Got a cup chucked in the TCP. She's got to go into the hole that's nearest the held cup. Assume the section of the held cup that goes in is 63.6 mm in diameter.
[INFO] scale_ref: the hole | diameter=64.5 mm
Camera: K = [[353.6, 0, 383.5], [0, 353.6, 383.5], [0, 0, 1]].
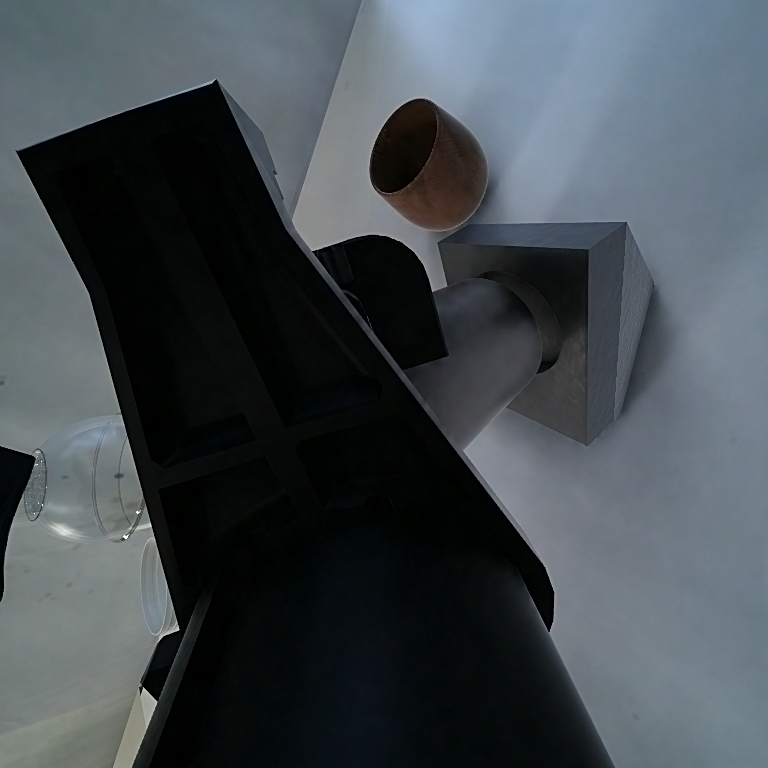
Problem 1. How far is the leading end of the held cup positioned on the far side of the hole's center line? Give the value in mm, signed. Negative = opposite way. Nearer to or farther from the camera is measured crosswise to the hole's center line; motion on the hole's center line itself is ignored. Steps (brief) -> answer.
Leading end at (486, 336), hole at (507, 325)
Gap along the axis ≈ 21.6 mm
Pushed straight in, it lands at (514, 316)
Its miss has a component of 10.8 px nearer to the camera
Scale that way ≈ 1.26 px/mm
Offset = 10.8 / 1.26 = 8.6 mm
Final answer: -8.6
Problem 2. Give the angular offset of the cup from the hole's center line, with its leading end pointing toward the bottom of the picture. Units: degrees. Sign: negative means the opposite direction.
2
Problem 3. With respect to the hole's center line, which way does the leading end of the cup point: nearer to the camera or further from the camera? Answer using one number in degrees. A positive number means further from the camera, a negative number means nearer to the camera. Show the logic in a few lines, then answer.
If it were straight, the cup would be seen about 54° from end-on
It's seen about 44° from end-on
Its rear end leans 54 - 44 = 10° nearer to the camera, so its leading end points further from the camera
Final answer: 10
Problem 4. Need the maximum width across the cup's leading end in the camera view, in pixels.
121 px
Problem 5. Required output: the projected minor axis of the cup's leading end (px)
91 px
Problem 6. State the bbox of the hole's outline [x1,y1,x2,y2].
[464, 271, 561, 374]
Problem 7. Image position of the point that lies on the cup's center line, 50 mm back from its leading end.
(418, 381)
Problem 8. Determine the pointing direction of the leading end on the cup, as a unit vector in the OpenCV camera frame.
[0.75, -0.46, 0.47]
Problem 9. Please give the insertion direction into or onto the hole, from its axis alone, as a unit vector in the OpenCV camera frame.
[0.78, -0.55, 0.31]
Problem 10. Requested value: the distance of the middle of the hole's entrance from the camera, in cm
21.1 cm
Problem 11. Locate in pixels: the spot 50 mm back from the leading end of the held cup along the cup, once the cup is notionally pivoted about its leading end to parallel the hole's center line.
(413, 390)
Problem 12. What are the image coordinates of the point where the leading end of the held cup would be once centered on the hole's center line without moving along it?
(481, 345)
